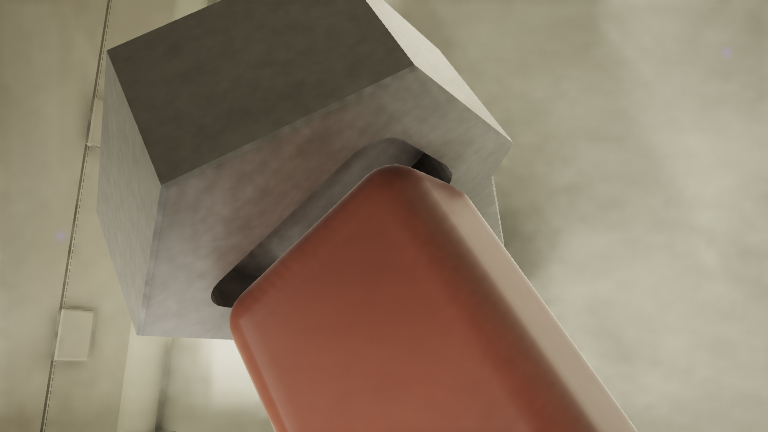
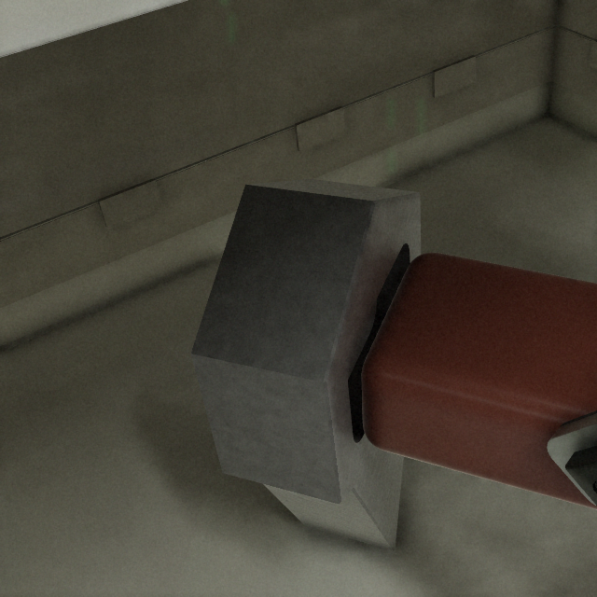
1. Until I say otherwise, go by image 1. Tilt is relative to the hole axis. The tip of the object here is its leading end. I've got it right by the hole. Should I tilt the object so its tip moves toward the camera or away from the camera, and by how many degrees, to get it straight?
Tip away from the camera, 2.6°

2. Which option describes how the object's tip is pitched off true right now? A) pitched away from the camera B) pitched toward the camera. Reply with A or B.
B

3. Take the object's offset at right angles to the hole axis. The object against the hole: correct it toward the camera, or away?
toward the camera

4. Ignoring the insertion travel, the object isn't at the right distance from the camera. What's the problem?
It's too far from the camera.
